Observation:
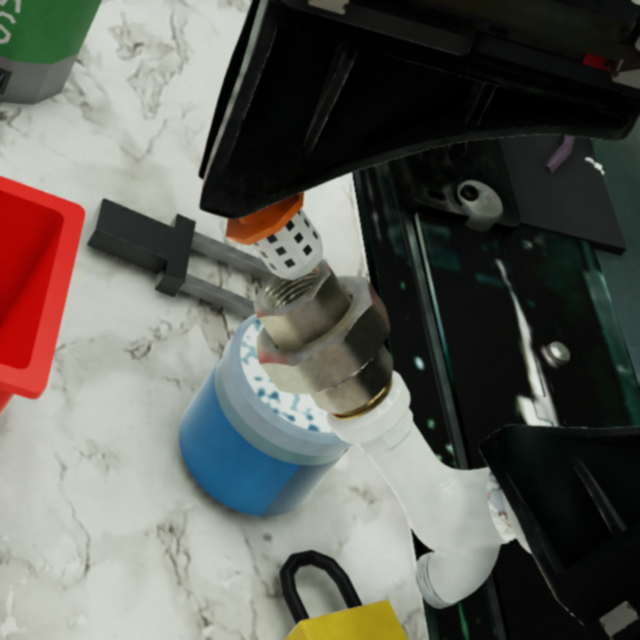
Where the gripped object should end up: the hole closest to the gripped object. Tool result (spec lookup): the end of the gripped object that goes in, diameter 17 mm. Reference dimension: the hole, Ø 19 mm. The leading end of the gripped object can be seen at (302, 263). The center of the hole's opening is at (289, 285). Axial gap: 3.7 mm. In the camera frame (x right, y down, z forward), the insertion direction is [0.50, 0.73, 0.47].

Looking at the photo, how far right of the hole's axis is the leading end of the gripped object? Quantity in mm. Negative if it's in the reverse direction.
7.1

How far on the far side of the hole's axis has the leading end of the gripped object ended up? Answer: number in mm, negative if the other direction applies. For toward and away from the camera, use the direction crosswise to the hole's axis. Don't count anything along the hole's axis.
0.1

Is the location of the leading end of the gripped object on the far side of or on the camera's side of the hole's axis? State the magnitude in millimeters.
0.1 mm to the far side

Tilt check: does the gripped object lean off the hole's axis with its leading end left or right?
Right

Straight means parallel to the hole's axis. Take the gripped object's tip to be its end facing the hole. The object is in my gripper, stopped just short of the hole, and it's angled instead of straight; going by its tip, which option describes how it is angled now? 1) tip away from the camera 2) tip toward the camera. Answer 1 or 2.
1

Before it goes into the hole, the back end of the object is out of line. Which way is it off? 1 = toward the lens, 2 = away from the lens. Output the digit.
1

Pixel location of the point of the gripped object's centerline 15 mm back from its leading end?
(276, 227)

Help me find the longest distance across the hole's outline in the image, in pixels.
62

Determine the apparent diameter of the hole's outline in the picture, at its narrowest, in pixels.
28

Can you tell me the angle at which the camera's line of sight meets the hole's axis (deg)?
64

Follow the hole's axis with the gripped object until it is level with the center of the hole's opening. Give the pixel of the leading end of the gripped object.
(309, 272)

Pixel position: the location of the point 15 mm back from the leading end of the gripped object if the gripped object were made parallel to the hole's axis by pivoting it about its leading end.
(277, 225)
